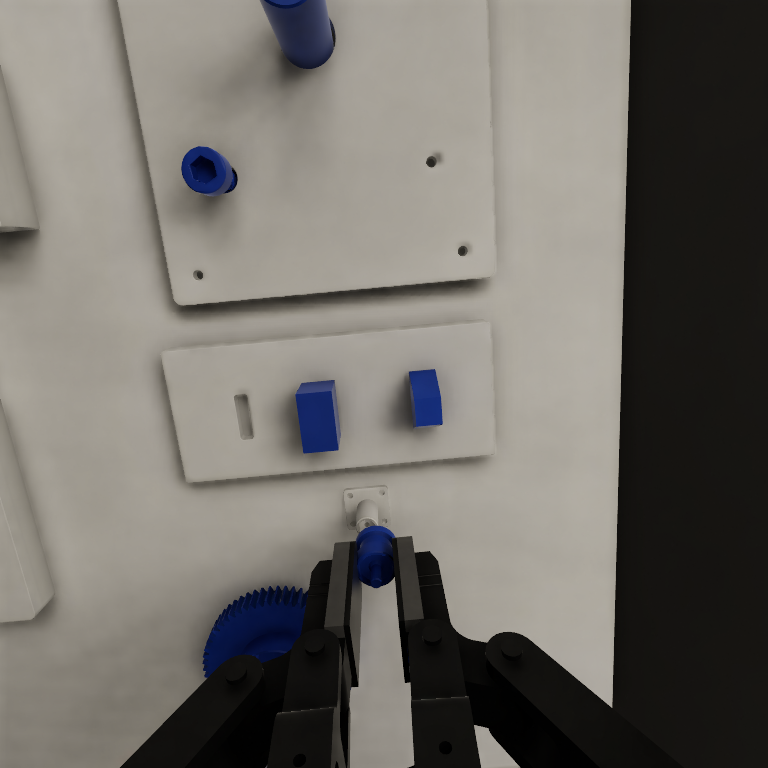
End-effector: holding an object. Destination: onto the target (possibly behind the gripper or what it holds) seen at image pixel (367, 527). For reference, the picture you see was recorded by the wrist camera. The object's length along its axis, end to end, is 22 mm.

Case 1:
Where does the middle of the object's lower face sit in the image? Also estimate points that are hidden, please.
x=376, y=543

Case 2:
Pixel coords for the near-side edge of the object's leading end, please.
x=376, y=524

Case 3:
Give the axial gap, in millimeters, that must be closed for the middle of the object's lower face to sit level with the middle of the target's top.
10.9 mm

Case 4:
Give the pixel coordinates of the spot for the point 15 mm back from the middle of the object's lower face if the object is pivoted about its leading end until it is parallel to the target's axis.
x=376, y=568

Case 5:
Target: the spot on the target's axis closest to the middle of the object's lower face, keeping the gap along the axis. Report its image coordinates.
x=366, y=543

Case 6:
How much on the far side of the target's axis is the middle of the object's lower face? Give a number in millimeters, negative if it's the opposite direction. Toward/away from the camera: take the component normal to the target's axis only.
-0.2

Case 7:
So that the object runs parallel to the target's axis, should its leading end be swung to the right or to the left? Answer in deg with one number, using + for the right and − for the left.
0

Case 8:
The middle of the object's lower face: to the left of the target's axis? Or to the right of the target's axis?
right

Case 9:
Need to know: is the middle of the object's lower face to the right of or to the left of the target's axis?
right
